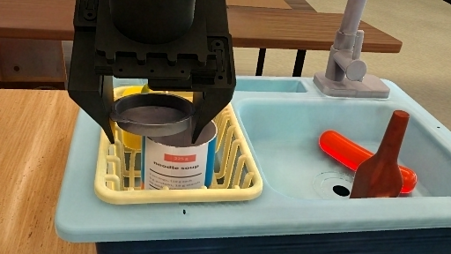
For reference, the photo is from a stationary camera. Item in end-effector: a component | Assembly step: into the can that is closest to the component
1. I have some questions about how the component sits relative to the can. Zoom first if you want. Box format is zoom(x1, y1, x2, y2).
zoom(0, 0, 250, 250)
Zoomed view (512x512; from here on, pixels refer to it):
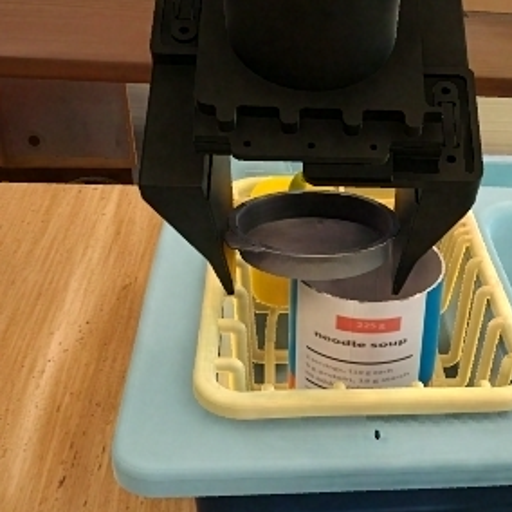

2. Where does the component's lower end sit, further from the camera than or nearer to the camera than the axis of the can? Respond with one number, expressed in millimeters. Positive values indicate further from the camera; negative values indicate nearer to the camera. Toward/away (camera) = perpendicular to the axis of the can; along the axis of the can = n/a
-1.8

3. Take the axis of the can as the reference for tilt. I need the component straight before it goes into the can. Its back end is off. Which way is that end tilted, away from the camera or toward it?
Away from the camera.

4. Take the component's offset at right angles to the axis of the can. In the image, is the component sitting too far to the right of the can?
No

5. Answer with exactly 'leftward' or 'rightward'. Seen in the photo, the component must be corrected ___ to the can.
rightward

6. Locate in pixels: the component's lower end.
(314, 247)

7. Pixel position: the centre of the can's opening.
(368, 261)

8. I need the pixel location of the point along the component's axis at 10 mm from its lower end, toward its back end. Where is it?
(315, 223)

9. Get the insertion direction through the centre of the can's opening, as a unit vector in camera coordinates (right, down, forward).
[-0.11, 0.86, 0.50]

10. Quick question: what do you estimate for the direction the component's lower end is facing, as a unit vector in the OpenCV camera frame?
[-0.08, 0.91, 0.41]

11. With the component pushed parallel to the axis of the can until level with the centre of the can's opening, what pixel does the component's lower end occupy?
(314, 261)

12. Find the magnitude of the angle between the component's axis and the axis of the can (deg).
6
